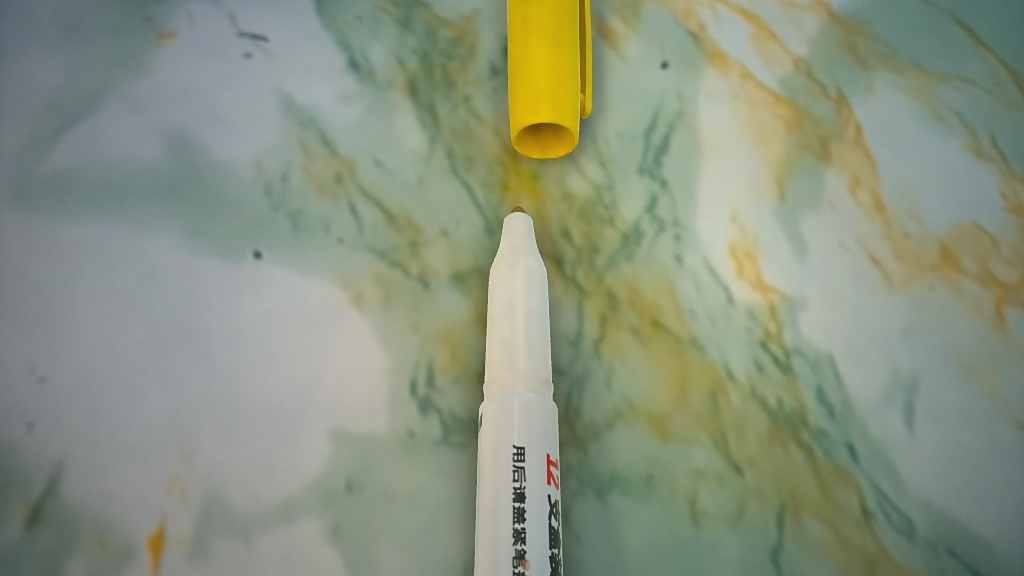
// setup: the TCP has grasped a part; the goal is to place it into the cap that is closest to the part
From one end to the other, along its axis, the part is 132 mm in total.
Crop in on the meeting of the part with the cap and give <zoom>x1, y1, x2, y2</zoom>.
<zoom>310, 70, 660, 420</zoom>
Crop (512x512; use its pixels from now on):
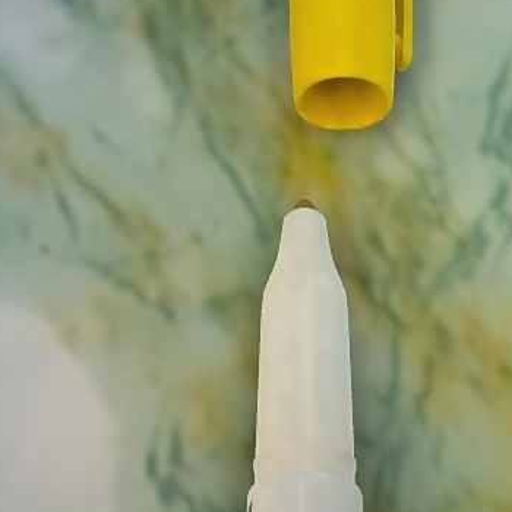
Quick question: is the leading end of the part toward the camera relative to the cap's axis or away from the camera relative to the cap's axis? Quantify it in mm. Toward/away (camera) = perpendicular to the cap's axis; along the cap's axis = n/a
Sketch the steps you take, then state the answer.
Leading end at (304,200), cap at (343,103)
Gap along the axis ≈ 14.2 mm
Pushed straight in, it lands at (304,83)
Its miss has a component of 20.7 px toward the camera
Scale that way ≈ 5.58 px/mm
Offset = 20.7 / 5.58 = 3.7 mm
Final answer: 3.7 mm toward
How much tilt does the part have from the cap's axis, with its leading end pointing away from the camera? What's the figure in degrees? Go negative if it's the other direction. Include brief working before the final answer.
If it were straight, the part would be seen about 59° from end-on
It's seen about 52° from end-on
Its back end leans 59 - 52 = 7° toward the camera, so its leading end points away from the camera
Final answer: 7
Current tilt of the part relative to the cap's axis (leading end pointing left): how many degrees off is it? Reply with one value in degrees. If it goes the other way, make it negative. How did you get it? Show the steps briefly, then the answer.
Leading end at (304,200)
30 mm back along its center line: (304,468)
If it were straight, that would be at (304,485)
The difference has a component of 0.9 px right
At about 11.21 px/mm, that's 0.9 / 11.21 = 0.1 mm
Its back end leans asin(0.1 / 30) = 0° that way
Final answer: 0
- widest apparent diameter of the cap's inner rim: 87 px
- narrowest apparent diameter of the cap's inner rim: 51 px
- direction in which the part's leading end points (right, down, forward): [0.00, -0.83, 0.55]
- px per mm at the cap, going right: 9.3
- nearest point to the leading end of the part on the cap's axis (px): (345,218)
